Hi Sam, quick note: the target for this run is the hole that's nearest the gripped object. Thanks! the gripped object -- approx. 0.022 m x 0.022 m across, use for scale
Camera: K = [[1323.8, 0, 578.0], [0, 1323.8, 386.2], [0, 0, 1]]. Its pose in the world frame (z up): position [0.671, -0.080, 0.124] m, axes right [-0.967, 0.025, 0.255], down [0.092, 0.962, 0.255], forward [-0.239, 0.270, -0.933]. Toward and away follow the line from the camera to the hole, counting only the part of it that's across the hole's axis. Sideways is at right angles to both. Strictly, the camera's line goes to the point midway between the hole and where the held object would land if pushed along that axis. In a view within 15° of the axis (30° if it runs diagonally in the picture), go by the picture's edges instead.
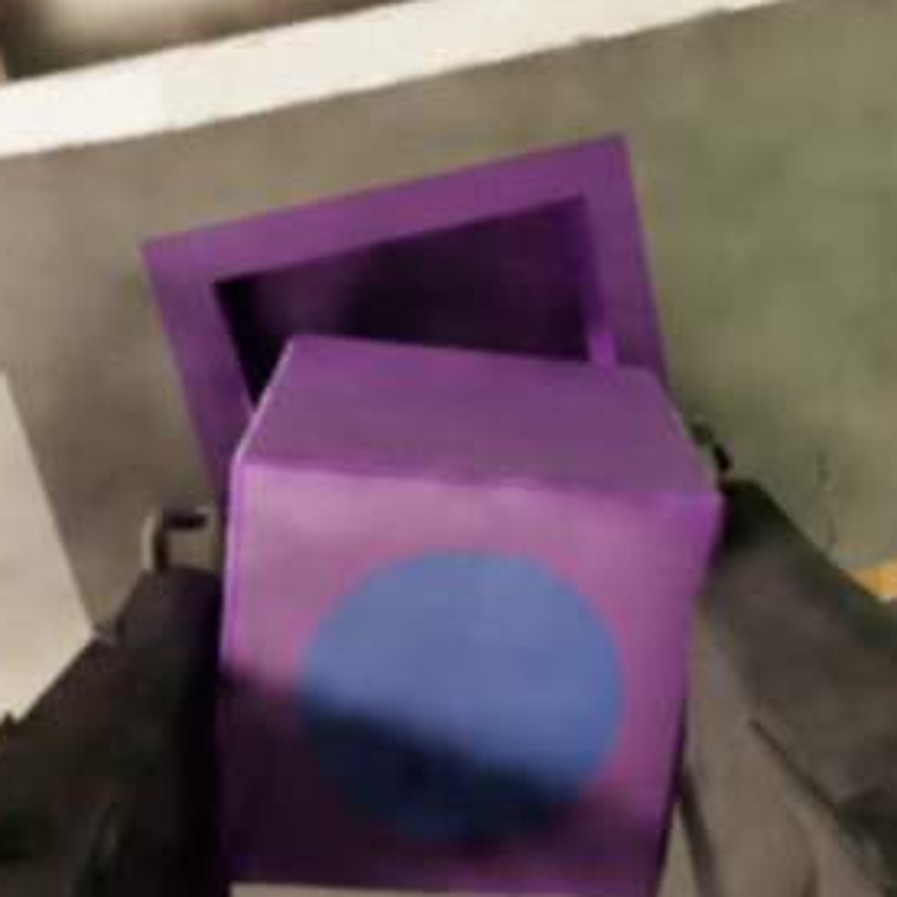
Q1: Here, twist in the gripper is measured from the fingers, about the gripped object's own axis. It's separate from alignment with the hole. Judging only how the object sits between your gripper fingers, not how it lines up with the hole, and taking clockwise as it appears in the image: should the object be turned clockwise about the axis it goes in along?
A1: No

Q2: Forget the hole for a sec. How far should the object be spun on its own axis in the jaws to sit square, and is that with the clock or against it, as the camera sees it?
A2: 9 degrees against the clock

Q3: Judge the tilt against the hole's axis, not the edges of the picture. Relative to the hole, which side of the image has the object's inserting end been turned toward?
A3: Right

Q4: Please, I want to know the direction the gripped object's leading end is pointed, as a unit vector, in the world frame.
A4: [-0.16, -0.01, -0.99]

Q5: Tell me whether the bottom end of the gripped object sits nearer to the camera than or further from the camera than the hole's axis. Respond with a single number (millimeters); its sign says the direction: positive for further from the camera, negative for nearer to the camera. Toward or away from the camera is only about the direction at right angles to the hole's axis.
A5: 3.2

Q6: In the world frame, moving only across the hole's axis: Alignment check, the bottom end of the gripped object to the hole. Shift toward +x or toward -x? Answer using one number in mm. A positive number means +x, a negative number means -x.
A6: -0.8

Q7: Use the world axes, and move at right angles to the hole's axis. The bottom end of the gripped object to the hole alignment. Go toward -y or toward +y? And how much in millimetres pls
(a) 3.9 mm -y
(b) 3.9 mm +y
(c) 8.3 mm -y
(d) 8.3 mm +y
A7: a

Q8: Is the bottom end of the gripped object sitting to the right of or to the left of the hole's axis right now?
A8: left

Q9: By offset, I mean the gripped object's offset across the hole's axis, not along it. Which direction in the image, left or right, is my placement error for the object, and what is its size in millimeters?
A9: Left, 2.3 mm

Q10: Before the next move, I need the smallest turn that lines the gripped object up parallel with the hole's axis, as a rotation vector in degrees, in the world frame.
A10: [1, -9, 0]

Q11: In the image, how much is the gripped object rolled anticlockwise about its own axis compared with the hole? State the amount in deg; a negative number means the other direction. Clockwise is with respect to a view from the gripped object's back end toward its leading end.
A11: -17
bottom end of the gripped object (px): [458, 520]
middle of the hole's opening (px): [443, 415]
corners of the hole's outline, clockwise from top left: [209, 280], [589, 197], [646, 533], [300, 628]
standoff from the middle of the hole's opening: 9.6 mm
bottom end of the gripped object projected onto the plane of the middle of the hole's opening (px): [434, 471]
